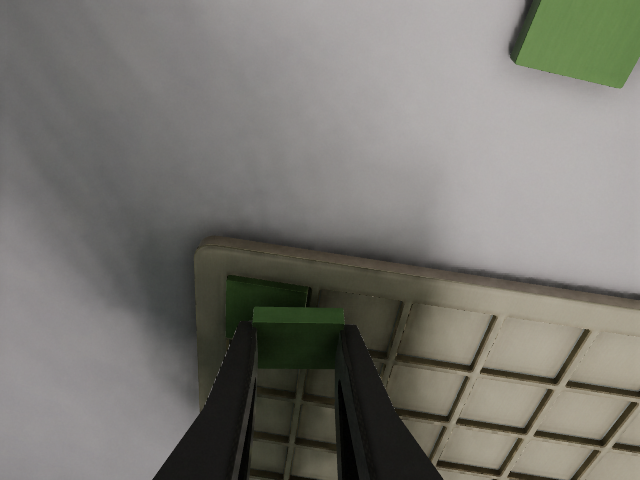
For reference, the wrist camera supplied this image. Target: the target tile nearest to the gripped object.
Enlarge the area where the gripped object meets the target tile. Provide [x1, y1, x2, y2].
[160, 160, 450, 450]
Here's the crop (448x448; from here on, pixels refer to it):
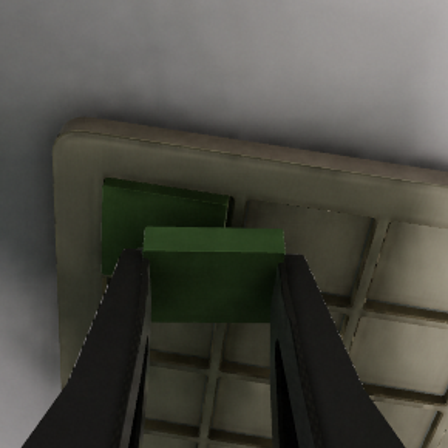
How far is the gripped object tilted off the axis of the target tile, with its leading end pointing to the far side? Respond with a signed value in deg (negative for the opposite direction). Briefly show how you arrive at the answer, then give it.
Leading end at [212, 265]
10 mm back along its center line: [212, 312]
If it were straight, that would be at [205, 305]
The difference has a component of 6.6 px to the far side
At about 3.75 px/mm, that's 6.6 / 3.75 = 1.8 mm
Its rear end leans asin(1.8 / 10) = 10° that way, so its leading end points to the near side
Answer: -10
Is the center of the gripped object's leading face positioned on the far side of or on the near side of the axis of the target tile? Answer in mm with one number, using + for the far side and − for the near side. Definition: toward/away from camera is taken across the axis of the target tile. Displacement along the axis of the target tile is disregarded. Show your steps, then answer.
Leading end at [212, 265], target tile at [161, 241]
Gap along the axis ≈ 9.2 mm
Pushed straight on, it lands at [219, 233]
Its miss has a component of 21.4 px to the near side
Scale that way ≈ 3.58 px/mm
Offset = 21.4 / 3.58 = 6.0 mm
Answer: -6.0
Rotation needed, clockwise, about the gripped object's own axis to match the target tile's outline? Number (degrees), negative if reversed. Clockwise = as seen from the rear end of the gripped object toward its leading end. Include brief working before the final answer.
Across its leading end, its midline runs from [147, 264] to [277, 266]
Matched to the target tile, that would run from [147, 262] to [277, 268]
So it's rolled about 3° counterclockwise
Answer: 3
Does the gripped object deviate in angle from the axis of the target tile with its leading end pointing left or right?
Left
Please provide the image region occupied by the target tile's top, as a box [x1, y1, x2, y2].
[100, 185, 228, 293]
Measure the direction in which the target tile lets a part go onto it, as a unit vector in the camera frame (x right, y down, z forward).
[0.10, -0.56, 0.82]
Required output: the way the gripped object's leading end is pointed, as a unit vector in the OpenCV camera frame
[-0.02, -0.72, 0.69]
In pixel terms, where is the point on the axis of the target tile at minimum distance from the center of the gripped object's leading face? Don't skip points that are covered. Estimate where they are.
[151, 273]
